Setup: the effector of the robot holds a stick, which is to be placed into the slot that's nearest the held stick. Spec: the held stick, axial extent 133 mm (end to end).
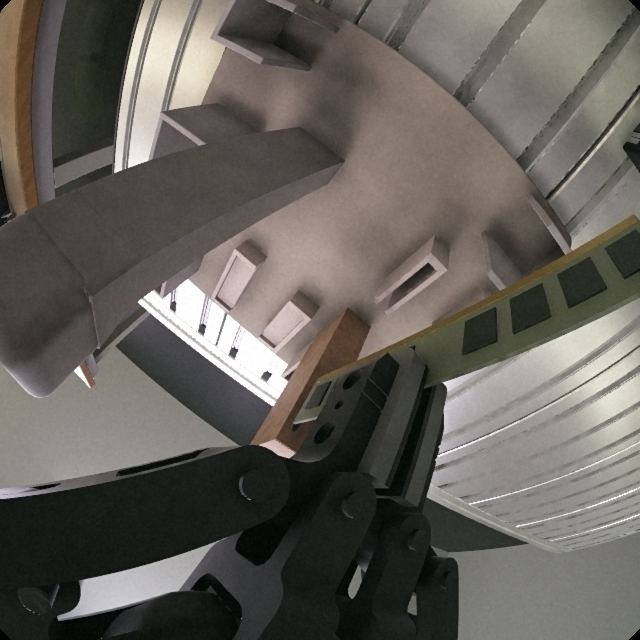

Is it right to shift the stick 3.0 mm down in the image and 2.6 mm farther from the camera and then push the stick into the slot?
Not yet. Tilt the stick's back end 6° up in the image, pivoting on its leading end. Then make that move, and slide it straight in.
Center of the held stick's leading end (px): (306, 400)
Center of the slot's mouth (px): (305, 408)
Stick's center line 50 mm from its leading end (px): (392, 368)
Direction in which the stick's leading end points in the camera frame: [-0.57, 0.39, 0.72]
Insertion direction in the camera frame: [-0.53, 0.48, 0.70]
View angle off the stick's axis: 35°
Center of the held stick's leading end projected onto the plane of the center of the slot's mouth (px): (297, 405)
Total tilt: 6°
